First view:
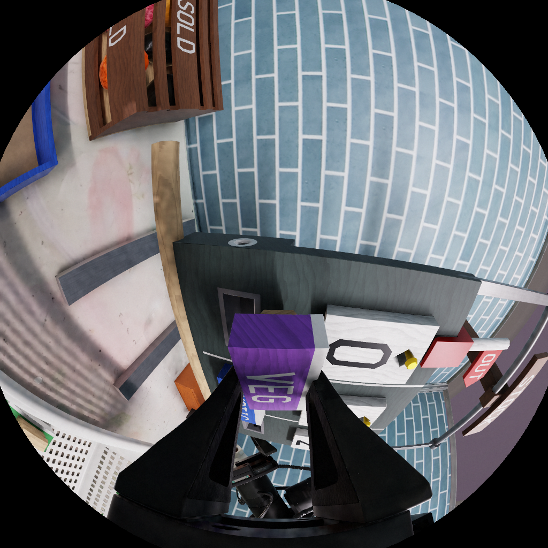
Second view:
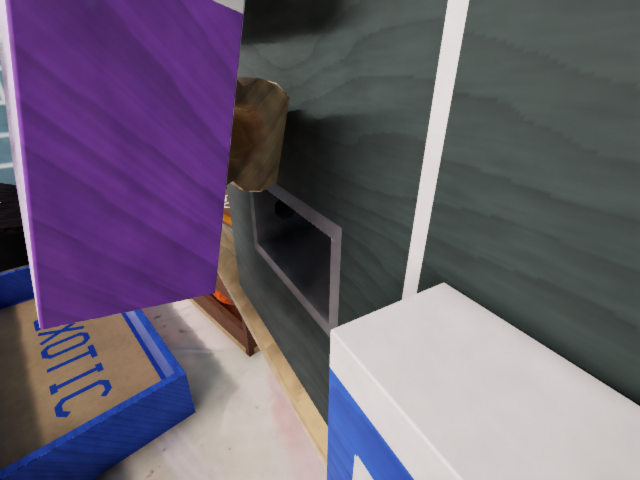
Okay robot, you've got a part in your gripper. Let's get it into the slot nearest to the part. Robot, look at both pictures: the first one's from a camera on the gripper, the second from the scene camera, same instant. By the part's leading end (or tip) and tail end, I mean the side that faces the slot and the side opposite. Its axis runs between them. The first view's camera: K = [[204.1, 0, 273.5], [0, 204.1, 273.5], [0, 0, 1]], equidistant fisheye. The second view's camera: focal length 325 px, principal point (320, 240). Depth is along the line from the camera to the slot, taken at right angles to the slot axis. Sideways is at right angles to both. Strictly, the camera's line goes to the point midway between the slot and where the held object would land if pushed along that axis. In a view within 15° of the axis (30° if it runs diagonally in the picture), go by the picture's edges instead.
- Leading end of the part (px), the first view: (278, 331)
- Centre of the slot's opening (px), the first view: (240, 323)
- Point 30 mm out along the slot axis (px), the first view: (220, 355)
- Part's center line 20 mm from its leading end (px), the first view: (277, 361)
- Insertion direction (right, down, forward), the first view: [0.26, -0.41, 0.88]
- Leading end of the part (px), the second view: (234, 127)
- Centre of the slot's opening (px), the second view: (284, 240)
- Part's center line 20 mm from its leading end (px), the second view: (131, 110)
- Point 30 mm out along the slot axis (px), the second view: (155, 274)
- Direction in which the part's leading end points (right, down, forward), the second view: [0.73, -0.09, 0.68]
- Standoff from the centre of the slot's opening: 0.0077 m
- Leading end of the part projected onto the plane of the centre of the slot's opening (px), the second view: (267, 124)
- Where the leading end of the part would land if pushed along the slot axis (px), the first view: (281, 323)
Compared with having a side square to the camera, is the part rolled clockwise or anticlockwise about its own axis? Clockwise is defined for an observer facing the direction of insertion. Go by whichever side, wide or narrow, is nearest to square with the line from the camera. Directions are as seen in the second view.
Clockwise
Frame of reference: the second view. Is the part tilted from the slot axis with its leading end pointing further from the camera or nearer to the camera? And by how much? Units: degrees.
15.0° further
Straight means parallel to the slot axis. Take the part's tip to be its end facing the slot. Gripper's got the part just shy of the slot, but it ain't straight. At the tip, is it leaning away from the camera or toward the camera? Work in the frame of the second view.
Away
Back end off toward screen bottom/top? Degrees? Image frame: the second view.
Toward screen top, 9.3°
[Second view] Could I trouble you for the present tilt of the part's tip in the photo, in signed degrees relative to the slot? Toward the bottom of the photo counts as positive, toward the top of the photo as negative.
+9.3°
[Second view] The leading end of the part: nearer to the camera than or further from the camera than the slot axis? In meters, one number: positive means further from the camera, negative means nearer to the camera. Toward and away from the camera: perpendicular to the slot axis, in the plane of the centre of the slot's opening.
-0.0028
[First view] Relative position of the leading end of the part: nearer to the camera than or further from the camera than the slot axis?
Nearer
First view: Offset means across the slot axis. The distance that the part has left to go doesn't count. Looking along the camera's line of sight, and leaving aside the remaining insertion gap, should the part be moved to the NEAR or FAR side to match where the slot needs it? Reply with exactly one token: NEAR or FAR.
FAR
